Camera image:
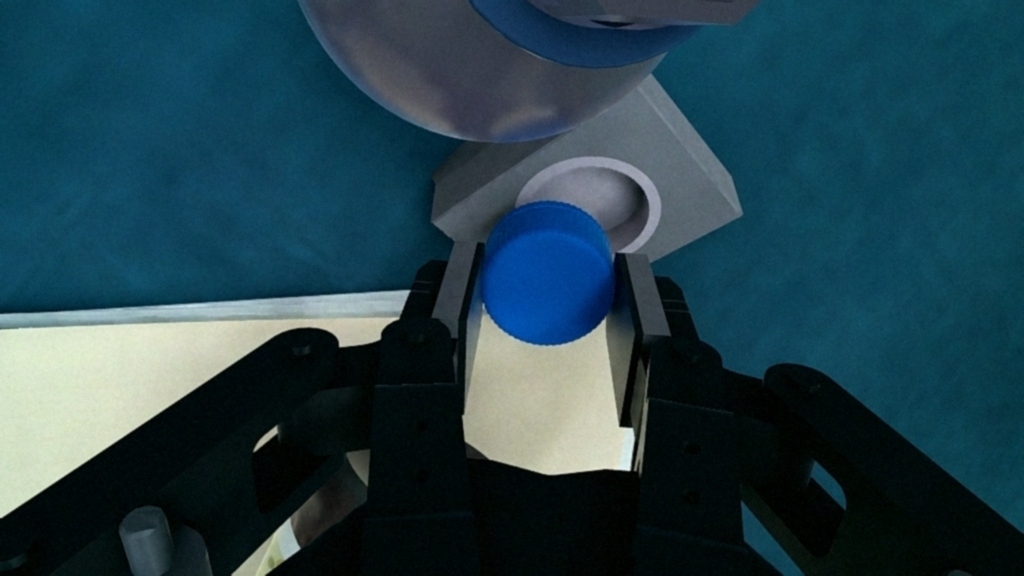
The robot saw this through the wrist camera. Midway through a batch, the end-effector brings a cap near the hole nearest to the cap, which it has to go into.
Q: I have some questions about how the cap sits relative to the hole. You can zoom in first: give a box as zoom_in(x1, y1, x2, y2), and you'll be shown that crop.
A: zoom_in(370, 30, 720, 380)
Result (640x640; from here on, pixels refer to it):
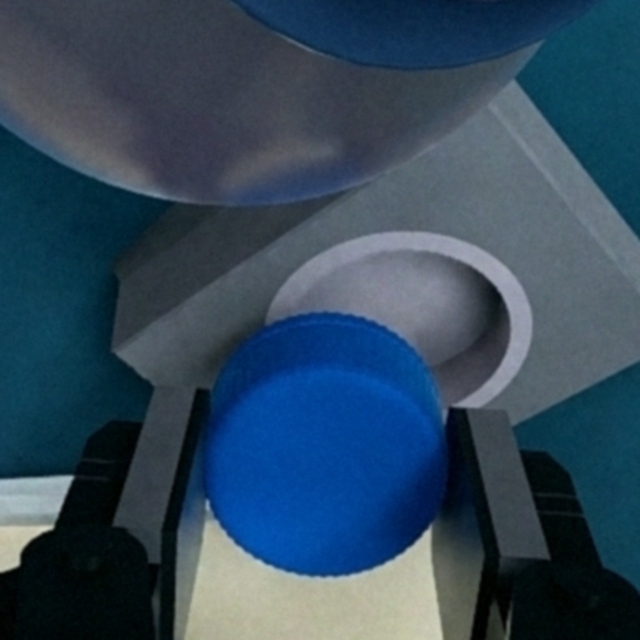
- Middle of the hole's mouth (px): (396, 339)
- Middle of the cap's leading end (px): (324, 418)
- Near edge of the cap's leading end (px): (316, 310)
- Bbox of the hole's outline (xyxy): [284, 249, 511, 418]
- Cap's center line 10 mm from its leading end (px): (324, 454)
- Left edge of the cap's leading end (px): (209, 424)
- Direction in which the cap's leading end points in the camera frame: [0.04, -0.50, 0.87]
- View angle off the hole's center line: 42°
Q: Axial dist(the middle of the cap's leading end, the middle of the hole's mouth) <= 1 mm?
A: No
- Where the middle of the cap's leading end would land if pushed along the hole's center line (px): (322, 342)
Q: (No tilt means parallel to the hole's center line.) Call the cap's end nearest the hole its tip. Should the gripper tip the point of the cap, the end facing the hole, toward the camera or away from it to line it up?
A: Toward the camera
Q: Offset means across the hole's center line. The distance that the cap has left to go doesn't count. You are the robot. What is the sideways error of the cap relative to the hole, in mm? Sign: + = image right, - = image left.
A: -10 mm
